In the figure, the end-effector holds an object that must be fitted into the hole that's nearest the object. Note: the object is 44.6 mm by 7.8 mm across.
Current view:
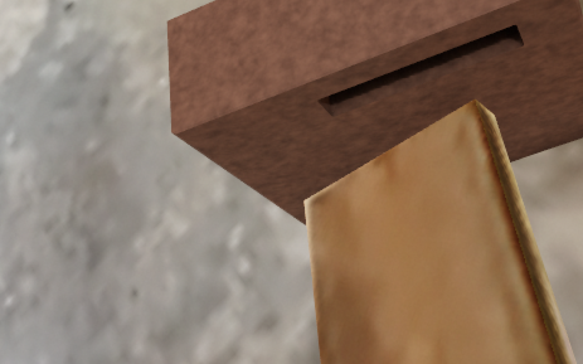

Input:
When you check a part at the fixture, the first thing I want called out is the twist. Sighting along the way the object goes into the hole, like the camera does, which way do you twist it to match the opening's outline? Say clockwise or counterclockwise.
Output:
clockwise
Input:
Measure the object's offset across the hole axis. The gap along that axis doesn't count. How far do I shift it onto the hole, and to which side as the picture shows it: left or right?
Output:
10 mm to the right
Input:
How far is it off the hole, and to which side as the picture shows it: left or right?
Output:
10 mm to the left
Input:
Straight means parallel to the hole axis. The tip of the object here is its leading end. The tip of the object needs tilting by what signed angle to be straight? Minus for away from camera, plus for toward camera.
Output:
+11°
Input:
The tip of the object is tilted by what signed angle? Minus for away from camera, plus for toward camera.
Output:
-11°
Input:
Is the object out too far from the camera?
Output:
Yes
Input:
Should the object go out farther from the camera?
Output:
No
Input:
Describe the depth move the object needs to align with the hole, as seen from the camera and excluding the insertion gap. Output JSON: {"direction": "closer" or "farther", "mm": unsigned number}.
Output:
{"direction": "closer", "mm": 2}
